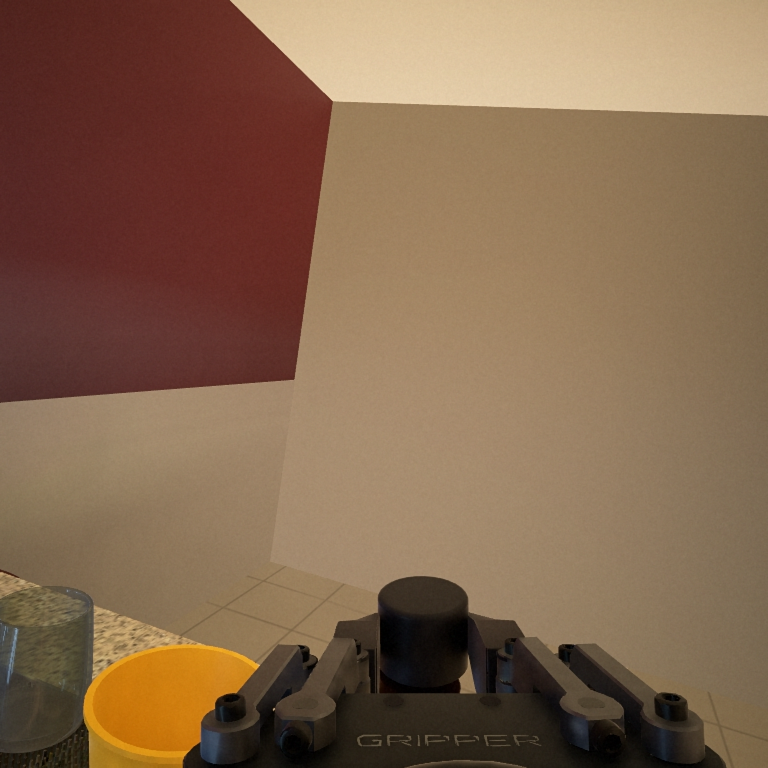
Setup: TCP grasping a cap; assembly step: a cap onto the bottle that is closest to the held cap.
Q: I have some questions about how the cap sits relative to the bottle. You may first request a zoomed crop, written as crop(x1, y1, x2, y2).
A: crop(320, 570, 490, 740)
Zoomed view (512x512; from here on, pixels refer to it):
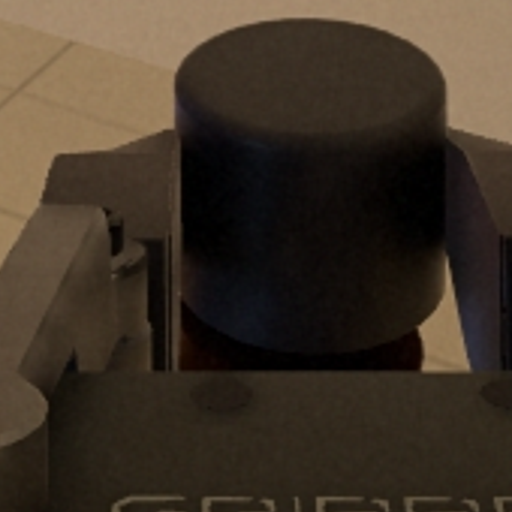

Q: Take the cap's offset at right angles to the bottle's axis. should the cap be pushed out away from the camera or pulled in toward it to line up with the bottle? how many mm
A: pulled in toward the camera, 4.7 mm

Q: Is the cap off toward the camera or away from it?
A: away

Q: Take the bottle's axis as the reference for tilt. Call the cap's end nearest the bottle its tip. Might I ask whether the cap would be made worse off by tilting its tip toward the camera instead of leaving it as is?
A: No

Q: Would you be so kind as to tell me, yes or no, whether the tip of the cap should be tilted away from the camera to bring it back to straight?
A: No
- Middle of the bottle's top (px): (301, 319)
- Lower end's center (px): (310, 271)
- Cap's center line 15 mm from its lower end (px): (309, 147)
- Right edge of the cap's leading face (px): (446, 282)
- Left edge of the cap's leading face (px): (176, 260)
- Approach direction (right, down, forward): [-0.15, 0.98, 0.09]
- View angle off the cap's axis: 59°
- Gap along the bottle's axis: 3.2 mm
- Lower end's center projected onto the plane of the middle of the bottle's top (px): (305, 297)
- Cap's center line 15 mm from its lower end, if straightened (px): (330, 147)
